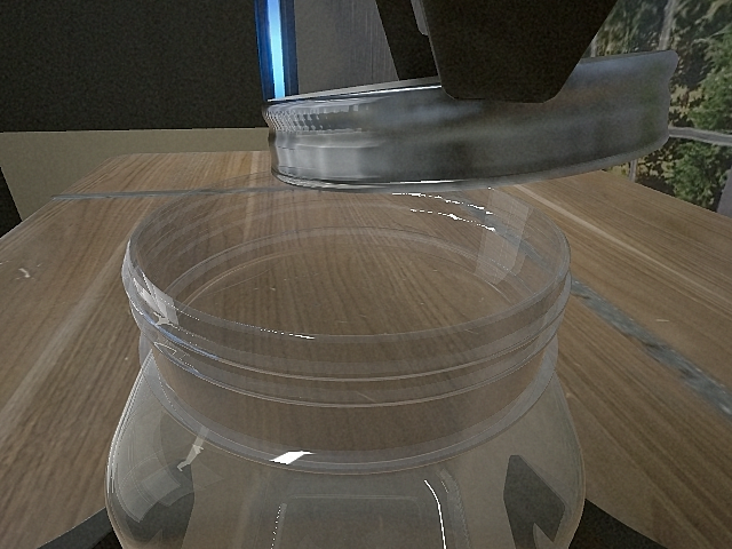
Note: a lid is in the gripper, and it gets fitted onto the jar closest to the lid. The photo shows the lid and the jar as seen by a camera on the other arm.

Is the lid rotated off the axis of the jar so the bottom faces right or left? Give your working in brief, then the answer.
Bottom at [450, 145]
10 mm back along its center line: [449, 101]
If it were straight, that would be at [455, 101]
The difference has a component of 6.2 px left
At about 4.39 px/mm, that's 6.2 / 4.39 = 1.4 mm
Its rear end leans asin(1.4 / 10) = 8° that way, so its bottom points right
Answer: Right
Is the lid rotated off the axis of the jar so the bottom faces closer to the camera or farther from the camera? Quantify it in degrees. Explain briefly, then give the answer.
Bottom at [450, 145]
10 mm back along its center line: [449, 101]
If it were straight, that would be at [455, 101]
The difference has a component of 0.3 px farther from the camera
At about 0.6 px/mm, that's 0.3 / 0.6 = 0.5 mm
Its rear end leans asin(0.5 / 10) = 3° that way, so its bottom points closer to the camera
Answer: Closer, 3°
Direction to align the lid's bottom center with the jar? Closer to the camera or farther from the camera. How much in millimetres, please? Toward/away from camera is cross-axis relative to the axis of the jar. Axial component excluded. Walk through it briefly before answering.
Bottom at [450, 145], jar at [351, 215]
Gap along the axis ≈ 8.0 mm
Pushed straight on, it lands at [446, 178]
Its miss has a component of 40.8 px farther from the camera
Scale that way ≈ 1.4 px/mm
Offset = 40.8 / 1.4 = 29.1 mm
Answer: Closer, 29.1 mm
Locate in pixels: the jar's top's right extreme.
[562, 227]
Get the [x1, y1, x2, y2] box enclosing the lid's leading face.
[272, 119, 666, 195]
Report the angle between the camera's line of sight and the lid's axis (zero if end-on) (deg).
81°
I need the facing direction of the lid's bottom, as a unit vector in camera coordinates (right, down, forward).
[0.12, 0.90, 0.42]
